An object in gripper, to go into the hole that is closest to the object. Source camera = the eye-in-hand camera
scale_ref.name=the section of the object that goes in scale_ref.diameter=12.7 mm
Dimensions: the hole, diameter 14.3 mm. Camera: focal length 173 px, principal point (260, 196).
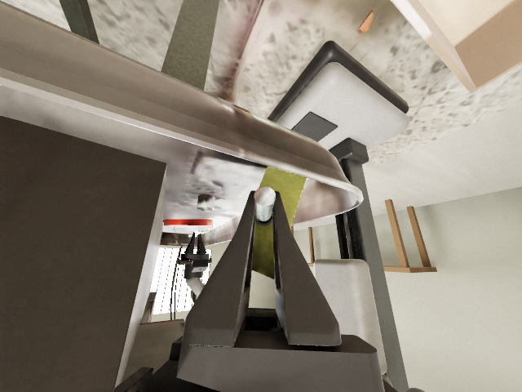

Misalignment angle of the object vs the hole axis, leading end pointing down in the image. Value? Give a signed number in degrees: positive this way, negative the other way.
2
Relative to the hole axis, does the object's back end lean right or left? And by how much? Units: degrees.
5° right
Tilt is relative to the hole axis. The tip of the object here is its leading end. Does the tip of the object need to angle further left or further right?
Further right
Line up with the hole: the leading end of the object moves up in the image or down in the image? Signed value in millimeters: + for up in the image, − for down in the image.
-0.1
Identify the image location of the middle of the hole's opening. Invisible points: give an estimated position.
(264, 215)
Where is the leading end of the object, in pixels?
(263, 214)
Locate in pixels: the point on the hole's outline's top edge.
(264, 207)
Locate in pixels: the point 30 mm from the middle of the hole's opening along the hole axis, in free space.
(261, 205)
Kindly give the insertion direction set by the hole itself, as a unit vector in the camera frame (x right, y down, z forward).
[0.08, 0.34, 0.94]
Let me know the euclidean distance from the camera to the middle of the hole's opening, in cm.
14.9 cm
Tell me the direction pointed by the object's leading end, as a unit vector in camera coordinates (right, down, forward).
[0.00, 0.39, 0.92]
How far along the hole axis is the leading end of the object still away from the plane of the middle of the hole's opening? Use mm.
Can't tell exactly when looking along the axis: about 0 to 6 mm. A side view would settle it.
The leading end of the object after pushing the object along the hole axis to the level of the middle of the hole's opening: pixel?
(264, 215)
